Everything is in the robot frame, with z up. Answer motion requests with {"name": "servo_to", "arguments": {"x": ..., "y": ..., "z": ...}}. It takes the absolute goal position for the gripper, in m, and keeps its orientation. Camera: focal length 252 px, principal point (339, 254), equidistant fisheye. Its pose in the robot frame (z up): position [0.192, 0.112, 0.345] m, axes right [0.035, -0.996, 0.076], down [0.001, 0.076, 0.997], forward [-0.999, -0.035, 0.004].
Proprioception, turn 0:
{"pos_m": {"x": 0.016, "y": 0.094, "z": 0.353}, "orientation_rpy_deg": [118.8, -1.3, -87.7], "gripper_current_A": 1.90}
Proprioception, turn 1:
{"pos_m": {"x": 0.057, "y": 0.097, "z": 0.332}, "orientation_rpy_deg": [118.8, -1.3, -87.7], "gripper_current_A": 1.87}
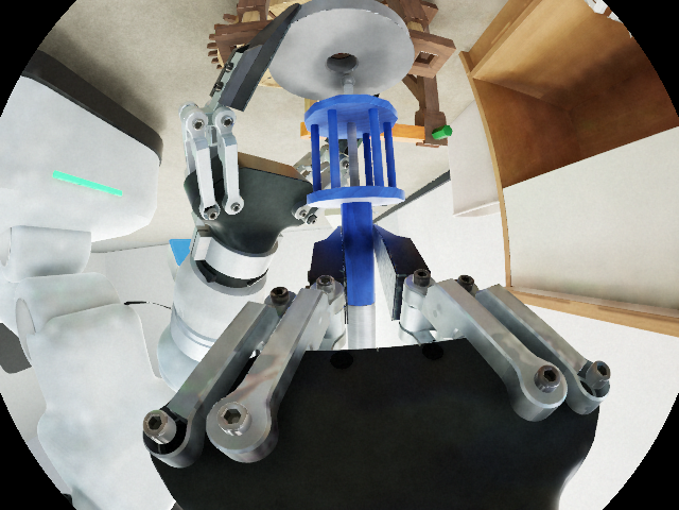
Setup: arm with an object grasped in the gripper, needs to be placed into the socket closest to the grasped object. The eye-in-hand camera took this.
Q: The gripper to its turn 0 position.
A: {"name": "servo_to", "arguments": {"x": 0.016, "y": 0.094, "z": 0.353}}
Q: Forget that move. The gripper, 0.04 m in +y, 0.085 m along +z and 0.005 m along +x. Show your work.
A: Now at {"x": 0.057, "y": 0.097, "z": 0.332}
Move by {"x": 0.005, "y": 0.040, "z": 0.085}
x: 0.057 + 0.005 = 0.062
y: 0.097 + 0.040 = 0.137
z: 0.332 + 0.085 = 0.417
Answer: {"name": "servo_to", "arguments": {"x": 0.062, "y": 0.137, "z": 0.417}}
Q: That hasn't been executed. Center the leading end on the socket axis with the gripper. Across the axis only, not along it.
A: {"name": "servo_to", "arguments": {"x": 0.066, "y": 0.100, "z": 0.332}}
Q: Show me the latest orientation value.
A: [118.8, -1.3, -87.7]
